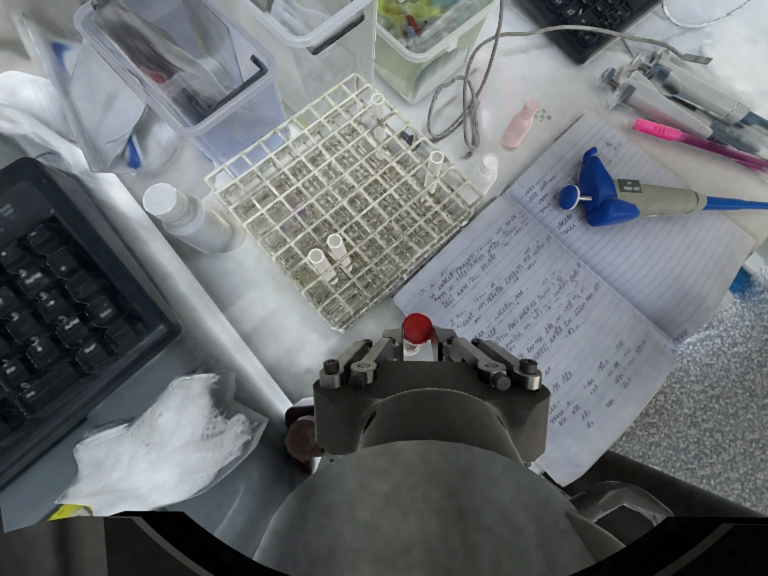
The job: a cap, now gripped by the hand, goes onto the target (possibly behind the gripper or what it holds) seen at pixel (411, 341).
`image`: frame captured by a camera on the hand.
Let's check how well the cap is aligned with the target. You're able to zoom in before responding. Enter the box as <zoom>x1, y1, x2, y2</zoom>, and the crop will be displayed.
<zoom>360, 290, 460, 390</zoom>
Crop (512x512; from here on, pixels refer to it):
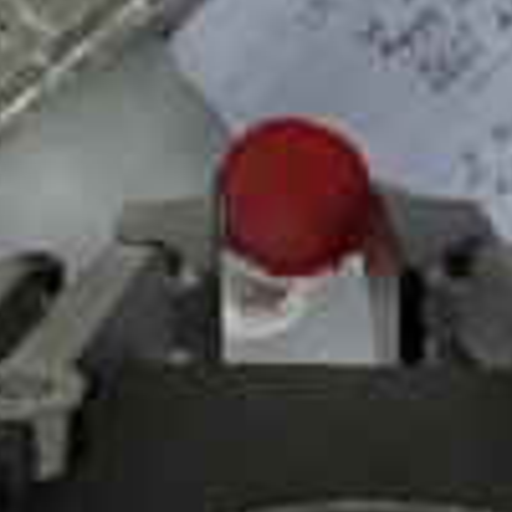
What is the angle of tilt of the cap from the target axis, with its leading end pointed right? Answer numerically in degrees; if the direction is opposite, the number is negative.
+6
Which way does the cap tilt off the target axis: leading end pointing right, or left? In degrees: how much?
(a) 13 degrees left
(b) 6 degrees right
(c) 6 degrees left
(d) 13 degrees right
b
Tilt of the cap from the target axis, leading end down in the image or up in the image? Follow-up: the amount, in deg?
Down, 4 degrees
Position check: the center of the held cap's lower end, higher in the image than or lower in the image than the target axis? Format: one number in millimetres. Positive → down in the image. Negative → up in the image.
-7.4
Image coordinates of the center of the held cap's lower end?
[289, 207]
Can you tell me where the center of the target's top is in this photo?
[263, 262]
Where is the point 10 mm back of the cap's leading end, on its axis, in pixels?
[291, 198]
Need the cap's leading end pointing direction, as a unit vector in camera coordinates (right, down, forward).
[0.08, 0.26, 0.96]
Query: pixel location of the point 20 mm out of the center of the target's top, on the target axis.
[279, 258]
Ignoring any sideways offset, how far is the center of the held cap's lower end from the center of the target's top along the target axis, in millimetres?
Hard to tell when looking along the axis: roughly 7 to 34 mm. A side view would help.
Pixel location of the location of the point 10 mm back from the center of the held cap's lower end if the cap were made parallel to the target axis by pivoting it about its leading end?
[299, 202]
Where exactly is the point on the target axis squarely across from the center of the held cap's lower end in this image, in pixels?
[278, 258]
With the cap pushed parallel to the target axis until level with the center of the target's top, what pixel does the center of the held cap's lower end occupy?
[274, 215]
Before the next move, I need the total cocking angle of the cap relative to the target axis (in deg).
7 degrees
